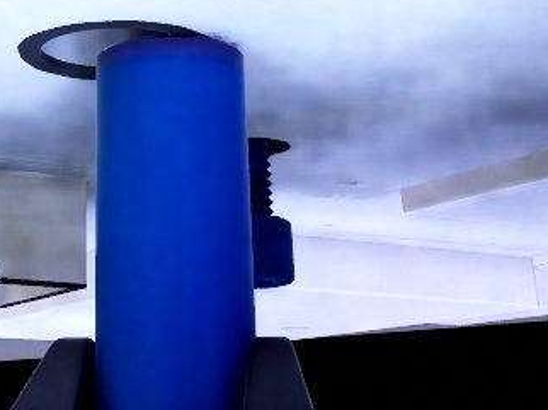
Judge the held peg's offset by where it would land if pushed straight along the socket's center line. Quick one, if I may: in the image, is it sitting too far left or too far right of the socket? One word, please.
right
